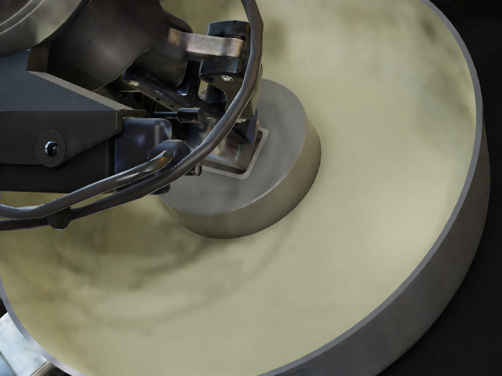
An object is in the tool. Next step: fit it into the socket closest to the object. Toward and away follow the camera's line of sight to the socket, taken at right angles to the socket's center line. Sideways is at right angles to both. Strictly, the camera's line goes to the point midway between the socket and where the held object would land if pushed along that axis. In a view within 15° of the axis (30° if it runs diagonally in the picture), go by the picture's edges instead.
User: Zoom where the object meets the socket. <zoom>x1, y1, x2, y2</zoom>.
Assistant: <zoom>160, 50, 290, 180</zoom>
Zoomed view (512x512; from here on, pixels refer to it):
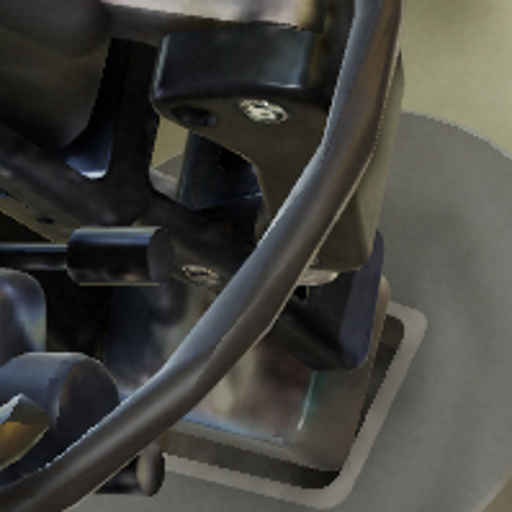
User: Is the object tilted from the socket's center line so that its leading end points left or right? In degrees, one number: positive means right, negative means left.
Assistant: 12
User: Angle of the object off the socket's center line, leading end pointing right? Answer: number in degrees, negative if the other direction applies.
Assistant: 12
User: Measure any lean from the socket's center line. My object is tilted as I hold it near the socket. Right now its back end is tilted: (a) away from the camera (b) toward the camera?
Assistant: b
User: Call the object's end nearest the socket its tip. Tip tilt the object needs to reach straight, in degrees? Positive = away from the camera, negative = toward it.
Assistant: -15°
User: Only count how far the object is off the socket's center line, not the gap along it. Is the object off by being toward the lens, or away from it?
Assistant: Toward the lens, 1.9 mm.
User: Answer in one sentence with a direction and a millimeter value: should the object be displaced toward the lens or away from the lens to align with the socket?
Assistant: It should be displaced 1.9 mm away from the lens.
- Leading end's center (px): (256, 333)
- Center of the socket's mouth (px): (260, 366)
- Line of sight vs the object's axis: 32°
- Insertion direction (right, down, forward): [0.37, 0.56, 0.75]
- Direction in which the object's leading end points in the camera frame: [0.42, 0.25, 0.87]
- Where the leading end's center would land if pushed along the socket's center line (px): (277, 365)
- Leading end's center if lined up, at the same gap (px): (238, 334)
